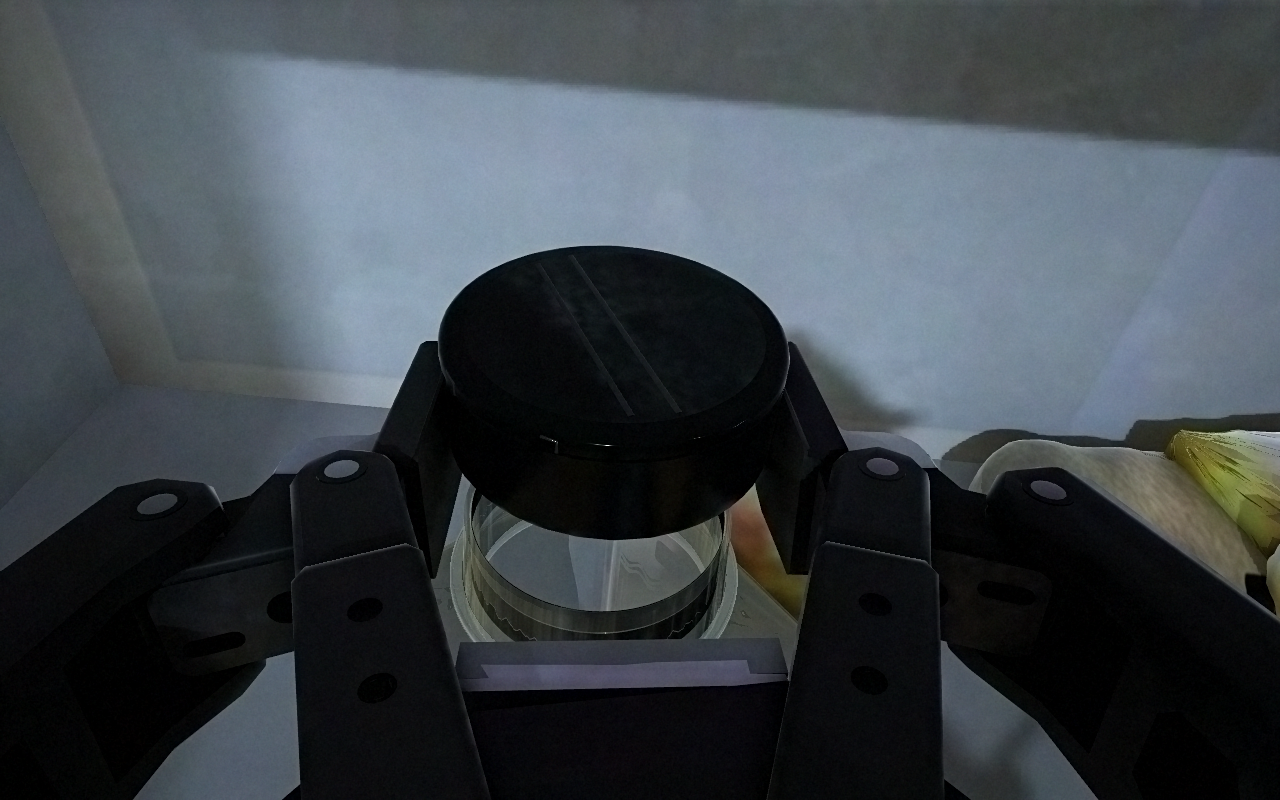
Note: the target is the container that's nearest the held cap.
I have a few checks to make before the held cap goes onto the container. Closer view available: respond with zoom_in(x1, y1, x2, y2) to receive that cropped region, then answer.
zoom_in(350, 140, 860, 650)
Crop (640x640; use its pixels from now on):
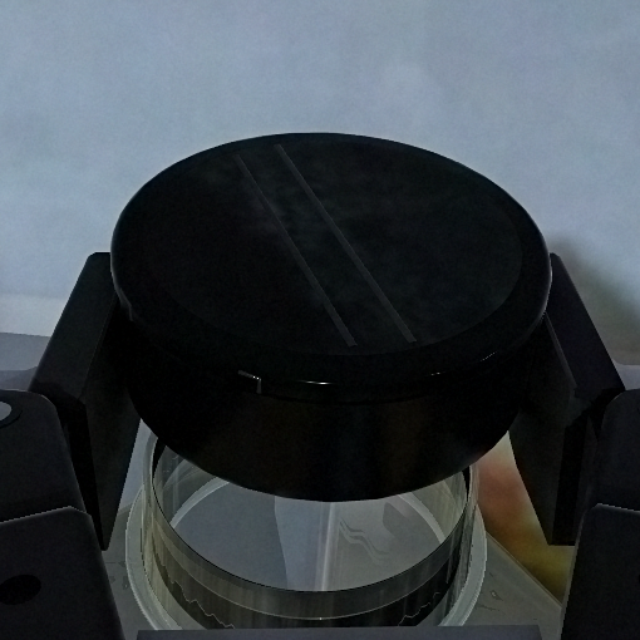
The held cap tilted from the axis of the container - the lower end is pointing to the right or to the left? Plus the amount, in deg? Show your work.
Lower end at (327, 350)
10 mm back along its center line: (330, 292)
If it were straight, that would be at (331, 292)
The difference has a component of 0.3 px to the left
At about 7.65 px/mm, that's 0.3 / 7.65 = 0.0 mm
Its rear end leans asin(0.0 / 10) = 0° that way
Answer: 0°
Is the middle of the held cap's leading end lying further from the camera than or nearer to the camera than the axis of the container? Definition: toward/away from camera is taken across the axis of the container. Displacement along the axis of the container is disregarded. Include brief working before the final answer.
Lower end at (327, 350), container at (313, 457)
Gap along the axis ≈ 17.1 mm
Pushed straight on, it lands at (320, 437)
Its miss has a component of 20.7 px further from the camera
Scale that way ≈ 4.98 px/mm
Offset = 20.7 / 4.98 = 4.2 mm
Answer: Further
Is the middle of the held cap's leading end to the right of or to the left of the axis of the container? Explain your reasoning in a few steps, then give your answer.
Lower end at (327, 350), container at (313, 457)
Gap along the axis ≈ 17.1 mm
Pushed straight on, it lands at (320, 437)
Its miss has a component of 5.8 px to the right
Scale that way ≈ 6.81 px/mm
Offset = 5.8 / 6.81 = 0.9 mm
Answer: Right
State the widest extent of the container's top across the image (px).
339
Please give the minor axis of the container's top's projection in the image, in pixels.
252
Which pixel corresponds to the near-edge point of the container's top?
(303, 602)
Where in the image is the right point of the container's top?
(481, 468)
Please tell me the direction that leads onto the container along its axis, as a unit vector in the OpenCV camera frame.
[-0.08, 0.77, 0.63]
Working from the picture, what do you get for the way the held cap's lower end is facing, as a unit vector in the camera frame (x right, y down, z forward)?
[-0.07, 0.77, 0.63]
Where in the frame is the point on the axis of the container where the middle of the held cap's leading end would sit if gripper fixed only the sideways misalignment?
(319, 370)
